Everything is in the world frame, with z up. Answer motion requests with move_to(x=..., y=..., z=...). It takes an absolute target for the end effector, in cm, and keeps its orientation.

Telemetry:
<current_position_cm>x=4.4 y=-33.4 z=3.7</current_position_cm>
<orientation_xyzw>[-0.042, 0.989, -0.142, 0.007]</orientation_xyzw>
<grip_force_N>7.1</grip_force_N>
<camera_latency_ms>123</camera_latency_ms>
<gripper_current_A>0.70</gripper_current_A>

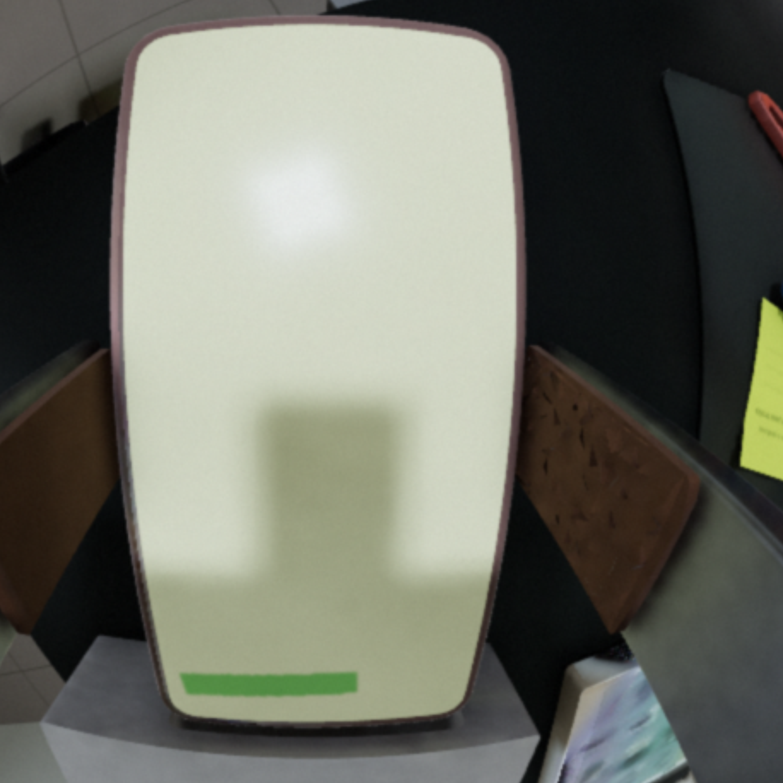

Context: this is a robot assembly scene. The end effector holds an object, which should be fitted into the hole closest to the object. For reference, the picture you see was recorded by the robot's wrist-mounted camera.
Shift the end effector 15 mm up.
move_to(x=4.4, y=-33.4, z=5.2)
